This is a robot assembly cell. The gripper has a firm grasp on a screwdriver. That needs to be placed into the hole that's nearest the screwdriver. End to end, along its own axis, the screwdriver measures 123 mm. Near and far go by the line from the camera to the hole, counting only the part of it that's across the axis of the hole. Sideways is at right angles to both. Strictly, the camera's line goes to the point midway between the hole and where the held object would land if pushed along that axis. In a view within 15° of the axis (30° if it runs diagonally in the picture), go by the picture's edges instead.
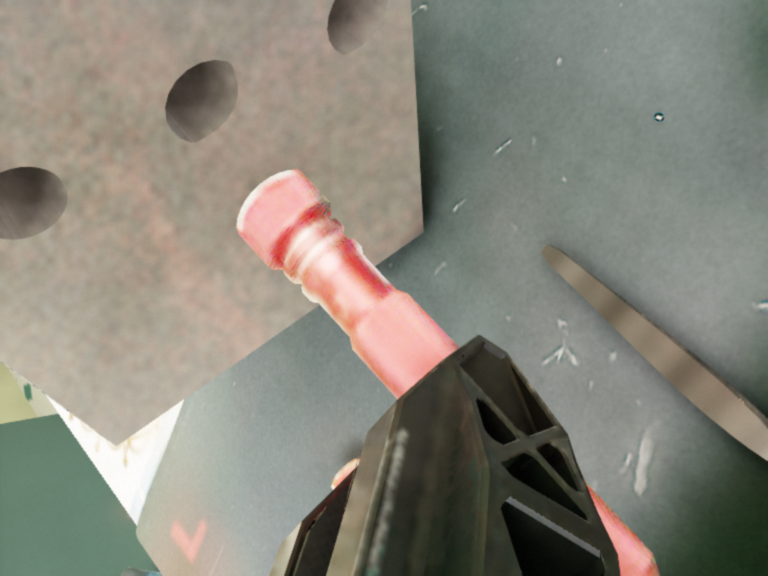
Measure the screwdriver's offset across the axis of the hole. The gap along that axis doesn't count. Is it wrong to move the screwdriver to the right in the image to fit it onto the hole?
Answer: No
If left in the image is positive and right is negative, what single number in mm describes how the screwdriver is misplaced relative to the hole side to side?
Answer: +3.7 mm
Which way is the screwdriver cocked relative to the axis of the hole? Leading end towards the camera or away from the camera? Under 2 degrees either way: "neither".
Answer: Towards
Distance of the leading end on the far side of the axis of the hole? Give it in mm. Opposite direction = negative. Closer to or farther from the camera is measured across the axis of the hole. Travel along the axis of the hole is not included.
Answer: 4.2
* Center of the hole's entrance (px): (203, 101)
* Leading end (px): (265, 200)
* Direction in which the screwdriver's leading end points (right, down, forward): [-0.66, -0.70, 0.27]
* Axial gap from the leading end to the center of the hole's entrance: 23.4 mm
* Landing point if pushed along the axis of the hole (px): (200, 127)
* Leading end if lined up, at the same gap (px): (271, 173)
